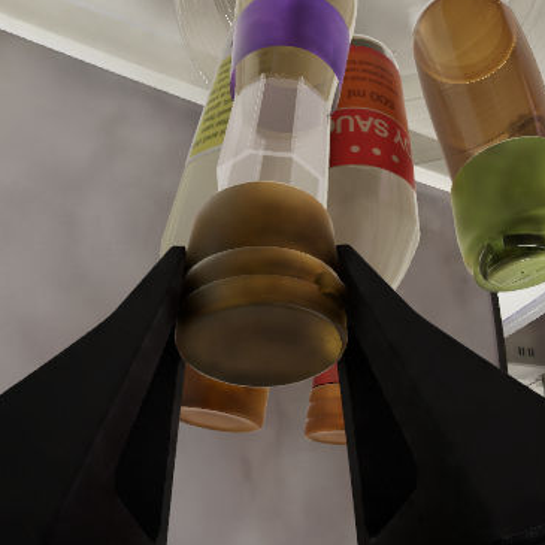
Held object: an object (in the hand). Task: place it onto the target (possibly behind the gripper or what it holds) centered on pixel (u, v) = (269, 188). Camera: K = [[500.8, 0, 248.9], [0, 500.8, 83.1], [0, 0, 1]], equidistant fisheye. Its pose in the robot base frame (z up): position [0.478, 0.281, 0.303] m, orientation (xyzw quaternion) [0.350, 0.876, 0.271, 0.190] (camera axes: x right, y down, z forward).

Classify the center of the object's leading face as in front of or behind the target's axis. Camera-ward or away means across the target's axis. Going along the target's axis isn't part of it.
Behind
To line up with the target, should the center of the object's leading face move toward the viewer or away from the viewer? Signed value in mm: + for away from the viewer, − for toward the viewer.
-3.2
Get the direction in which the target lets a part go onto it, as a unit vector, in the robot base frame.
[0.00, 0.00, -1.00]
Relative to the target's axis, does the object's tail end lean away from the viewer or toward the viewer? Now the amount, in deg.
11° toward
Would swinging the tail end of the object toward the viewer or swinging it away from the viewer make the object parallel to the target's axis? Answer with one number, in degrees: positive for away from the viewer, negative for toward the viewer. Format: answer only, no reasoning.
11
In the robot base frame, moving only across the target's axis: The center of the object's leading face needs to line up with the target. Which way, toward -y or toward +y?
-y
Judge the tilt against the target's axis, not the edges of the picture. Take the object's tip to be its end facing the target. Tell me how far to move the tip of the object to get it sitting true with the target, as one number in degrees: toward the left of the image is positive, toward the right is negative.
-6°
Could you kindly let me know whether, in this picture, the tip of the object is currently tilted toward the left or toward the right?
The tip is tilted toward the left.
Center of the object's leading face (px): [262, 234]
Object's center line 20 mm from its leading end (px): [261, 299]
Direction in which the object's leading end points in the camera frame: [0.02, -0.46, 0.89]
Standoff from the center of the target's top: 11.9 mm
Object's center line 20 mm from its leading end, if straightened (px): [249, 307]
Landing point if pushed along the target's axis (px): [268, 196]
